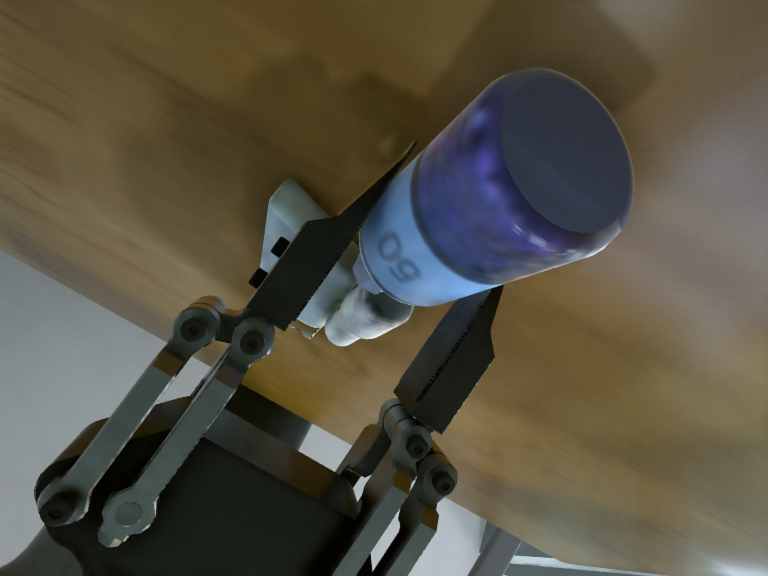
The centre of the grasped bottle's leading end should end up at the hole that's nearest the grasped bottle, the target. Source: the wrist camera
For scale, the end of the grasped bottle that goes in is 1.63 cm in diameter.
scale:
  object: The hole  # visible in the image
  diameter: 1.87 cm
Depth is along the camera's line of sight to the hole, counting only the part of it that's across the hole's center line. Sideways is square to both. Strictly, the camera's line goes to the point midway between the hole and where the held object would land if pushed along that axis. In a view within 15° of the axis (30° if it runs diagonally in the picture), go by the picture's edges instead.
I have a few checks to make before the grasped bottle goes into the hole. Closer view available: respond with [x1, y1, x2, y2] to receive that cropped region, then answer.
[320, 160, 520, 360]
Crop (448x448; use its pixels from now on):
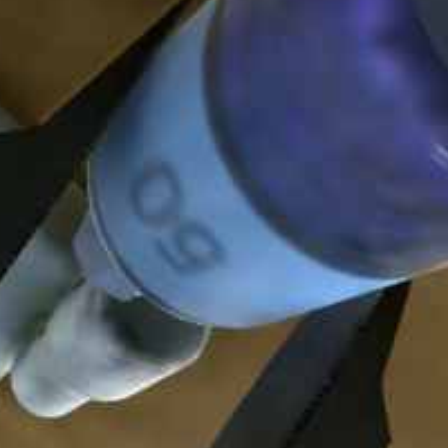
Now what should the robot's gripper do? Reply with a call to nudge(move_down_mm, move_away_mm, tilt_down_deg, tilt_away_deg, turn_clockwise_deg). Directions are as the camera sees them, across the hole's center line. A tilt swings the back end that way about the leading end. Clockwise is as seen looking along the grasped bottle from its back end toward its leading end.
nudge(11.4, 2.9, -4, 10, 0)
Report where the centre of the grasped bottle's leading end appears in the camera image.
(122, 249)
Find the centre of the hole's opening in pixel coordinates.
(159, 306)
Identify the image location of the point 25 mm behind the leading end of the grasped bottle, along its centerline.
(187, 210)
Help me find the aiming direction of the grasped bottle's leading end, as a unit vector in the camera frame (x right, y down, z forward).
[-0.39, 0.19, 0.90]
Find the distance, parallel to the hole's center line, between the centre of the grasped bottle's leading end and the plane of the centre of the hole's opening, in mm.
5 mm
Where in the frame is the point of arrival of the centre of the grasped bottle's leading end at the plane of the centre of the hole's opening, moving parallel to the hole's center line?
(109, 259)
